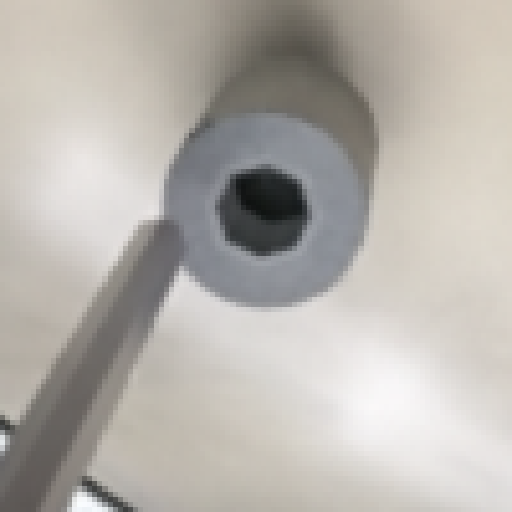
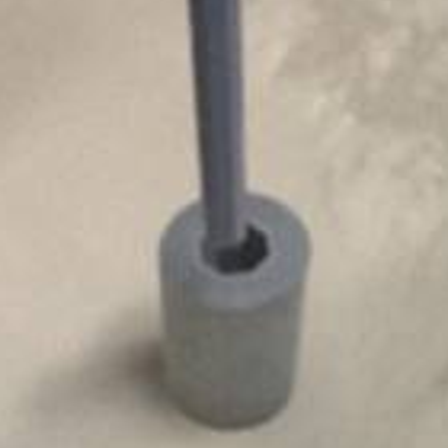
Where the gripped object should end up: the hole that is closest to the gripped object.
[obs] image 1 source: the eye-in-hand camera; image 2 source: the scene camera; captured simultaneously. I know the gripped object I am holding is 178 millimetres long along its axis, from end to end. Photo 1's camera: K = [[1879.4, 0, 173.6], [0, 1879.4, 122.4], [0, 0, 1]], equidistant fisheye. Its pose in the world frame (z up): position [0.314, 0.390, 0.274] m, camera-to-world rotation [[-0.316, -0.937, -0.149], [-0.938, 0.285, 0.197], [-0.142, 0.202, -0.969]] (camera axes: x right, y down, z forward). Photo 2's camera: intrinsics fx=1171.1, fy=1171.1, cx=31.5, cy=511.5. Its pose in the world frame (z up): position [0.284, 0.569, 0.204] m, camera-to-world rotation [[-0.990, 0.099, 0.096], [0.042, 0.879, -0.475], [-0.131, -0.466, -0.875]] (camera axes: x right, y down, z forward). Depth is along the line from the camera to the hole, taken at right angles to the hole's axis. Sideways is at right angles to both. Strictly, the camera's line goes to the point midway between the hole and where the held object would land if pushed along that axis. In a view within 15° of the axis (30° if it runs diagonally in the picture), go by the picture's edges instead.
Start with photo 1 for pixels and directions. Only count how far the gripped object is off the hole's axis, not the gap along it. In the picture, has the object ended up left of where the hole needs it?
Yes
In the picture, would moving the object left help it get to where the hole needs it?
No
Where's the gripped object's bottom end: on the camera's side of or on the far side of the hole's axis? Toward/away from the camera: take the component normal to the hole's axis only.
Far side
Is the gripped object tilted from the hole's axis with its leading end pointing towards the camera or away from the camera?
Away
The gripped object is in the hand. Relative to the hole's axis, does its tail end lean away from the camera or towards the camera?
Towards
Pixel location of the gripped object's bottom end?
(159, 244)
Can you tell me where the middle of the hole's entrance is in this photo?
(263, 211)
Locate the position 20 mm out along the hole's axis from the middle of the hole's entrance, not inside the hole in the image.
(247, 253)
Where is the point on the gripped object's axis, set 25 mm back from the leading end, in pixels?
(133, 293)
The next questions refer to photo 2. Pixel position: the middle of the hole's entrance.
(234, 247)
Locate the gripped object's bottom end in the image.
(225, 236)
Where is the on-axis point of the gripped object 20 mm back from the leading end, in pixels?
(220, 140)
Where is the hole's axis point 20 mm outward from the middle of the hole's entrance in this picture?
(236, 166)
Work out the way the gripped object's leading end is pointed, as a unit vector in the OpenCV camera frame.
[0.17, 0.51, 0.84]
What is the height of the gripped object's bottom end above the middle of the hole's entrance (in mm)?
15.8
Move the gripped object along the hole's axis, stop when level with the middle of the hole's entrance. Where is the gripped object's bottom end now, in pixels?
(223, 297)
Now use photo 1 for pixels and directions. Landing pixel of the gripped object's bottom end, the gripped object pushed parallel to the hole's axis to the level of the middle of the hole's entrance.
(177, 212)
